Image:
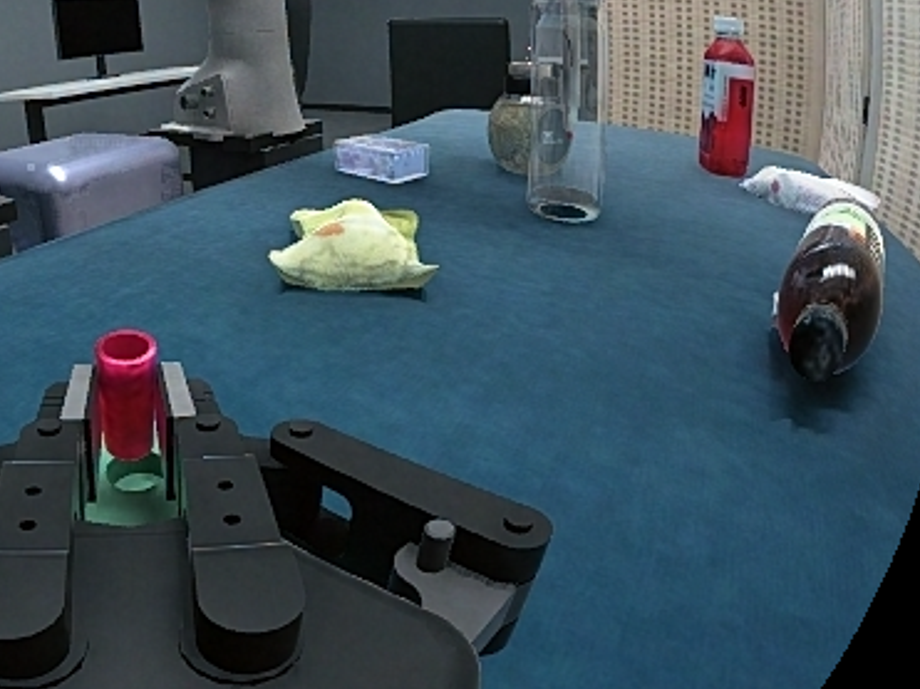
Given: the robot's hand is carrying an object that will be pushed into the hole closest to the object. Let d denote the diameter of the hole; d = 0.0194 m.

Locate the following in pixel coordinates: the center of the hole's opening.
(135, 469)
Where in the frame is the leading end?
(129, 444)
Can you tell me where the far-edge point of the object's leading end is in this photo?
(127, 428)
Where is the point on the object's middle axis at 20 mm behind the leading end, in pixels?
(127, 393)
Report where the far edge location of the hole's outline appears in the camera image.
(133, 450)
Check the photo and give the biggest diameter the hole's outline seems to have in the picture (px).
62
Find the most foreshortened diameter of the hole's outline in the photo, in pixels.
40
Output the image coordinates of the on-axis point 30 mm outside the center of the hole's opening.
(124, 392)
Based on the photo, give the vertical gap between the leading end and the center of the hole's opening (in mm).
14
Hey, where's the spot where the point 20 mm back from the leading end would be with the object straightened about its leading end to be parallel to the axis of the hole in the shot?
(121, 389)
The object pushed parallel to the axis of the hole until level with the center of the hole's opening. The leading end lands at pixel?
(134, 478)
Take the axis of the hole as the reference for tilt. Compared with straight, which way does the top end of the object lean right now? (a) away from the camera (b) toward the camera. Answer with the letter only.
b
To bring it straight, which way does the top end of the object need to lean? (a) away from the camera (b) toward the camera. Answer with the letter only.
a
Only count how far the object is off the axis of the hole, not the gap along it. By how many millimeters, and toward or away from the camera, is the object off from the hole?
4 mm toward the camera.
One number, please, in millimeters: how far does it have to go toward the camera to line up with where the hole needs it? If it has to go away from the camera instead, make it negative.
-4 mm
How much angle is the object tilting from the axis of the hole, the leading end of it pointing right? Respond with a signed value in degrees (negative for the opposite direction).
-4
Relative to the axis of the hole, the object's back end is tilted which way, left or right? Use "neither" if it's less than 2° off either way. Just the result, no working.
right
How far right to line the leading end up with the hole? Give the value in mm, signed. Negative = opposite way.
1
